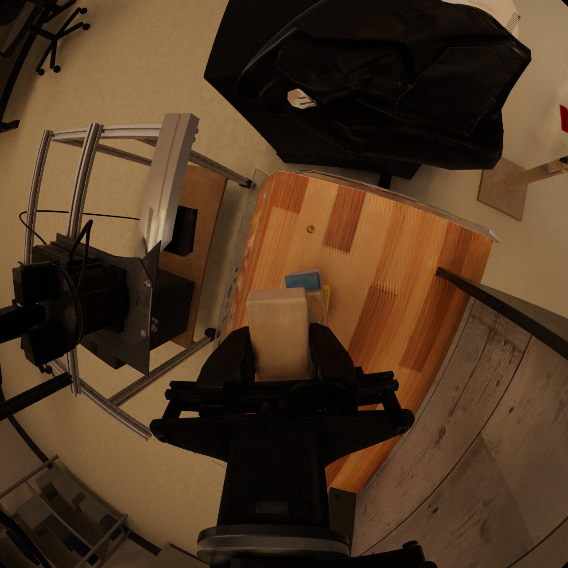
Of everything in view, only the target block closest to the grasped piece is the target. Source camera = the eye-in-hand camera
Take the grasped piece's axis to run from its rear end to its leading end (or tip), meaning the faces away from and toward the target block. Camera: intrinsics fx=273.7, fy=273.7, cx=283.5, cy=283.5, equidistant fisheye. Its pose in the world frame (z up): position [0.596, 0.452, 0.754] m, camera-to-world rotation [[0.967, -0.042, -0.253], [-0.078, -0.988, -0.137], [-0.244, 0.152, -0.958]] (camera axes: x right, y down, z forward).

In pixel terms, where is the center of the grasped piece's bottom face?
(281, 338)
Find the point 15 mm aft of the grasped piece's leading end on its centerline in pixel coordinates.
(281, 355)
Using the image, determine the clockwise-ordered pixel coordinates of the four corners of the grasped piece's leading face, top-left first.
(248, 289), (305, 286), (308, 378), (261, 381)
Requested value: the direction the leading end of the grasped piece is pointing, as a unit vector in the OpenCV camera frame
[0.00, -0.37, 0.93]
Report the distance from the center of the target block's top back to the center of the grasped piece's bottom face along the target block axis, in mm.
40.4 mm
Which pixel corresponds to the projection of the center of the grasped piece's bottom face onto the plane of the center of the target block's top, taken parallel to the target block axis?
(296, 319)
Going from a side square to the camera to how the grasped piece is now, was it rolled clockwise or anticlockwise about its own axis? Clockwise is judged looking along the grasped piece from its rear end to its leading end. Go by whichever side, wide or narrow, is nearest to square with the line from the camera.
anticlockwise
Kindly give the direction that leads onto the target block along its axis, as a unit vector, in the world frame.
[0.00, 0.00, -1.00]
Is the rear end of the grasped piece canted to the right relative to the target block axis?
yes
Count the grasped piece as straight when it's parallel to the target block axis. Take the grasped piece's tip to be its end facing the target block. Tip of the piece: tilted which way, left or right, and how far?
13.5° to the left
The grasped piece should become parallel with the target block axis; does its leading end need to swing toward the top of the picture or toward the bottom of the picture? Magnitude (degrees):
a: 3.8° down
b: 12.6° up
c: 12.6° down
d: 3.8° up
c
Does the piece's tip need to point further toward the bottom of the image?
Yes
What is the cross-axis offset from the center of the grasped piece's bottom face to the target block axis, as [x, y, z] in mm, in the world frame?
[0.2, -2.7, 0.0]
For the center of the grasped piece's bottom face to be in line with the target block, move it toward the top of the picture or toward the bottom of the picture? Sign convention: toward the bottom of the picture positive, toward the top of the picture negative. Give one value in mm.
2.7
